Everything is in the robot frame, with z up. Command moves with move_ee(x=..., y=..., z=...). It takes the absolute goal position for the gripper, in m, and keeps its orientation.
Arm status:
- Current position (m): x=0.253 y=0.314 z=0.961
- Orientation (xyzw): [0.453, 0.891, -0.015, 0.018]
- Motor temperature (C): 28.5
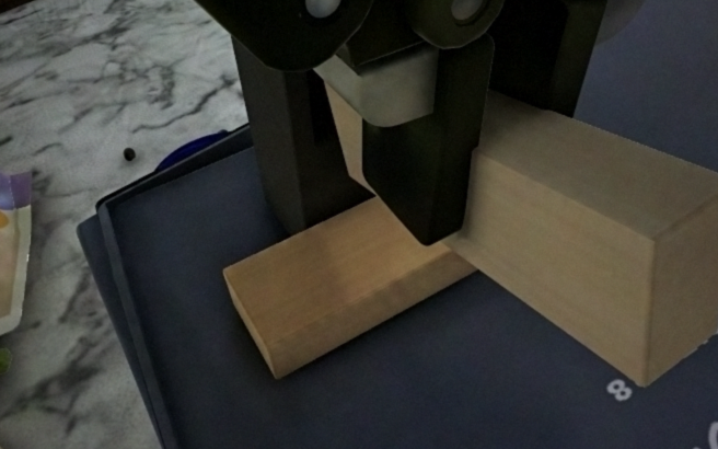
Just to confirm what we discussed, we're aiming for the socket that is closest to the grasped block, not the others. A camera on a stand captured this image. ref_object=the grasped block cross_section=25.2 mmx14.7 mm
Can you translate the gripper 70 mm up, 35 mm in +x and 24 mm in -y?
move_ee(x=0.288, y=0.290, z=1.031)
